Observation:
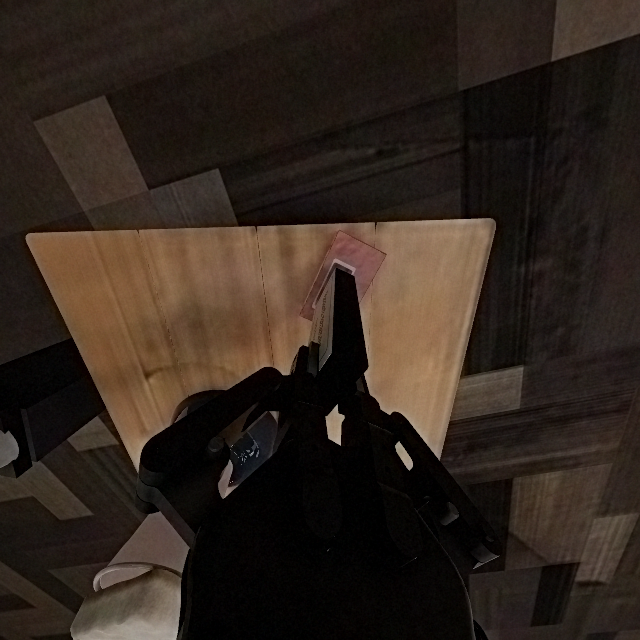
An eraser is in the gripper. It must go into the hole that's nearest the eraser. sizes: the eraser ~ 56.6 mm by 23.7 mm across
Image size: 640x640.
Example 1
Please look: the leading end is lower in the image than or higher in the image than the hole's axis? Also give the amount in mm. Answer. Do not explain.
1.6 mm lower
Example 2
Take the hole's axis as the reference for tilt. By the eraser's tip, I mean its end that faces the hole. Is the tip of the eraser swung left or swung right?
It's swung right.
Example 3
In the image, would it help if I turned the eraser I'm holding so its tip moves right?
No
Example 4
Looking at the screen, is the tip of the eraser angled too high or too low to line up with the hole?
Too high
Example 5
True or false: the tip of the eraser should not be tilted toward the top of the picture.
True
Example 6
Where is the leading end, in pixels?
[333, 292]
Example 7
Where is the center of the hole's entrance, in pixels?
[333, 288]
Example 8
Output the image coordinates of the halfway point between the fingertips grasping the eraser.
[327, 364]
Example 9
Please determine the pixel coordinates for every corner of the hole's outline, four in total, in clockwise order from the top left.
[334, 261], [353, 271], [331, 312], [313, 304]
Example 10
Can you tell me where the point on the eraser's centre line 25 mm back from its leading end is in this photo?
[333, 303]
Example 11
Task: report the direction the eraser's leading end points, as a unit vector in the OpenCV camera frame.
[0.08, -0.55, 0.83]
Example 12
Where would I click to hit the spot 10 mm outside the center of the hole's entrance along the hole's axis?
[333, 290]
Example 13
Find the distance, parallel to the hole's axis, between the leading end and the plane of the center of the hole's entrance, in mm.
Unclear from nearly end-on: probably 0 to 26 mm. A look from the side would help.
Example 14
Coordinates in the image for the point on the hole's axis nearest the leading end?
[333, 291]
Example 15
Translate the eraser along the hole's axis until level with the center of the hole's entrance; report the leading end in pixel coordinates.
[333, 289]
